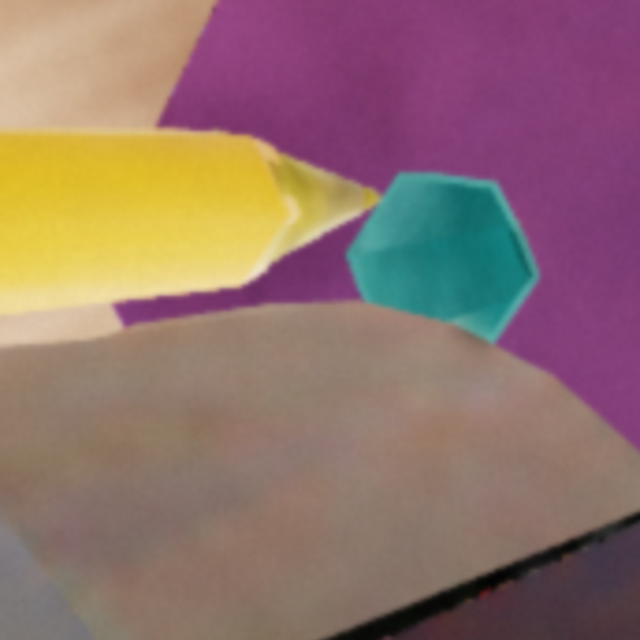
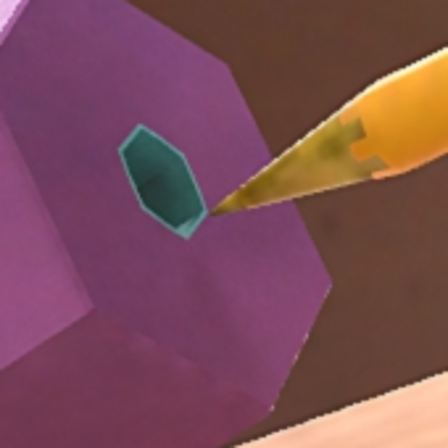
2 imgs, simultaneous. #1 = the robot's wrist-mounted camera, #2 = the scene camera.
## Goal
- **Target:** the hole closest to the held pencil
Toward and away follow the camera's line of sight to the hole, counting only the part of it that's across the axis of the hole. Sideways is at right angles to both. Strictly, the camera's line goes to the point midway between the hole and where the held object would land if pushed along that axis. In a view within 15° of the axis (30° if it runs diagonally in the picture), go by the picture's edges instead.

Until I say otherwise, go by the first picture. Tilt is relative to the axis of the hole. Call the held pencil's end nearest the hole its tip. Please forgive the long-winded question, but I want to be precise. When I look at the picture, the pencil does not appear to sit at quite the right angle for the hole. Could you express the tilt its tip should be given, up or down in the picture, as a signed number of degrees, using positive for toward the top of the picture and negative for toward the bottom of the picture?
+2°

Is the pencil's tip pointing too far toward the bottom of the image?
Yes

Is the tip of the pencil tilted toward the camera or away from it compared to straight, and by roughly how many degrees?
Toward the camera, 8°

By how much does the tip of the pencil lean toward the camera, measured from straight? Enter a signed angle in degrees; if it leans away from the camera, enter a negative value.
8°

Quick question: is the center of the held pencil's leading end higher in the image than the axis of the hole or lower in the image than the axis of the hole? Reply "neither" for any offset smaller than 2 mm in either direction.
higher

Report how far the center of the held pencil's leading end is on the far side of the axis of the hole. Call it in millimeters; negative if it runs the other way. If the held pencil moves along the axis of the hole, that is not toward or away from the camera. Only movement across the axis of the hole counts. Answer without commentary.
2.0
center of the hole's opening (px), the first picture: (440, 264)
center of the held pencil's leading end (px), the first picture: (379, 197)
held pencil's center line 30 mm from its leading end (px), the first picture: (81, 213)
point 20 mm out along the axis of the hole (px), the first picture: (326, 290)
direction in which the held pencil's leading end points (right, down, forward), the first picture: [0.60, 0.01, 0.80]
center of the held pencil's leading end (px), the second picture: (211, 214)
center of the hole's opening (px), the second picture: (163, 181)
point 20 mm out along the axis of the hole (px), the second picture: (330, 71)
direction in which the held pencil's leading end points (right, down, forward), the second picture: [-0.85, 0.36, 0.39]
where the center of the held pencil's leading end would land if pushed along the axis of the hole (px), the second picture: (188, 229)
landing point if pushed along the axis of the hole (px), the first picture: (393, 196)
